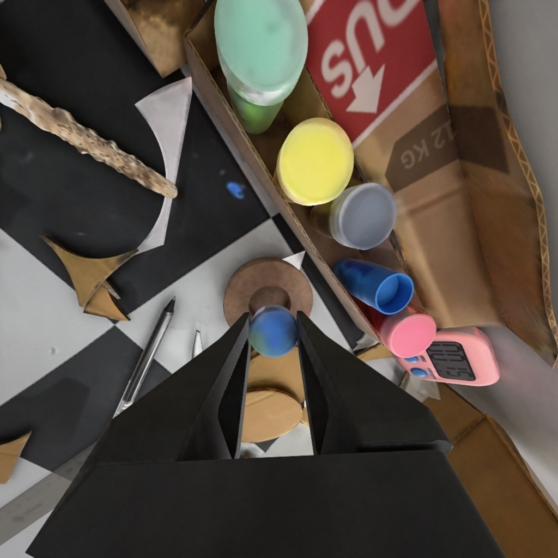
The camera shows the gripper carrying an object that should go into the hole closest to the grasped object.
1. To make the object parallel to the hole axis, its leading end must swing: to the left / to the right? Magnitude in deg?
Left, 3 deg
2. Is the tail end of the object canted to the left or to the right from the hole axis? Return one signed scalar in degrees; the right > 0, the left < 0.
-3
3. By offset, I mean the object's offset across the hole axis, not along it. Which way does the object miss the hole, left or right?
left
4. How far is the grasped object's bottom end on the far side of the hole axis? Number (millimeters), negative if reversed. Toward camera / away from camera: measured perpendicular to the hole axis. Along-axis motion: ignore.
7.8
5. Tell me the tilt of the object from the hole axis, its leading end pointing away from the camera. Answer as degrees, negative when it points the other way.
16
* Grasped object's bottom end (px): (273,327)
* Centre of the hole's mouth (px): (270,305)
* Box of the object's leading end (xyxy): [250, 304, 296, 349]
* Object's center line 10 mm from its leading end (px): (274,332)
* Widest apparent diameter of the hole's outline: 43 px
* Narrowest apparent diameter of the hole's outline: 39 px
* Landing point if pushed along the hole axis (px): (270,316)
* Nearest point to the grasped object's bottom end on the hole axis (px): (273,315)
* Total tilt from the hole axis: 16 deg
